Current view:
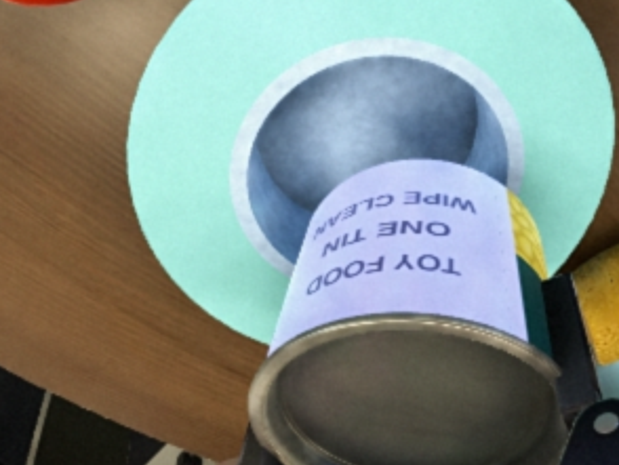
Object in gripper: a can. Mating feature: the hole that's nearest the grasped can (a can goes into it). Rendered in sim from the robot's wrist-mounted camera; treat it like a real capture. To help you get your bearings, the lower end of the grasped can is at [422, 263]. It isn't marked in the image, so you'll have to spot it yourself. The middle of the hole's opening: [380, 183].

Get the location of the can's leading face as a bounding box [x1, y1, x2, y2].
[305, 158, 542, 346]

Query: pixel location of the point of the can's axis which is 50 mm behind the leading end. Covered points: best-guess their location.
[414, 414]

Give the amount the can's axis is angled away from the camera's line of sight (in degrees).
38 deg

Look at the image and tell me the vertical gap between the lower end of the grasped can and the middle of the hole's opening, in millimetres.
7.9 mm

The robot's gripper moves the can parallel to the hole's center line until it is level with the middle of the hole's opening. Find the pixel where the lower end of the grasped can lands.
[417, 246]

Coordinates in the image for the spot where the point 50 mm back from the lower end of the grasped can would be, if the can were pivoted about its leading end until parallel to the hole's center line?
[467, 411]

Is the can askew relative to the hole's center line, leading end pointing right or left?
right

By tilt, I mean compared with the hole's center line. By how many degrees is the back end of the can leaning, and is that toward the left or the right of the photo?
12°, toward the left.

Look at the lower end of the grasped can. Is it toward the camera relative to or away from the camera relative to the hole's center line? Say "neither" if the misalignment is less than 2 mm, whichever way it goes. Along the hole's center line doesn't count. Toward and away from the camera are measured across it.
away

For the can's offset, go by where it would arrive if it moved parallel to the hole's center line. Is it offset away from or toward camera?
Away

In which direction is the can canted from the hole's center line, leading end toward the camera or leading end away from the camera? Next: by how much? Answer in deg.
away, 3 deg

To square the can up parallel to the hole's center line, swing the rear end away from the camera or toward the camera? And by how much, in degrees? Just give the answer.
away, 3 deg

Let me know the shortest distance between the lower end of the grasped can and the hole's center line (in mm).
23.4 mm

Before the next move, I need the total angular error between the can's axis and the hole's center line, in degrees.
13 deg
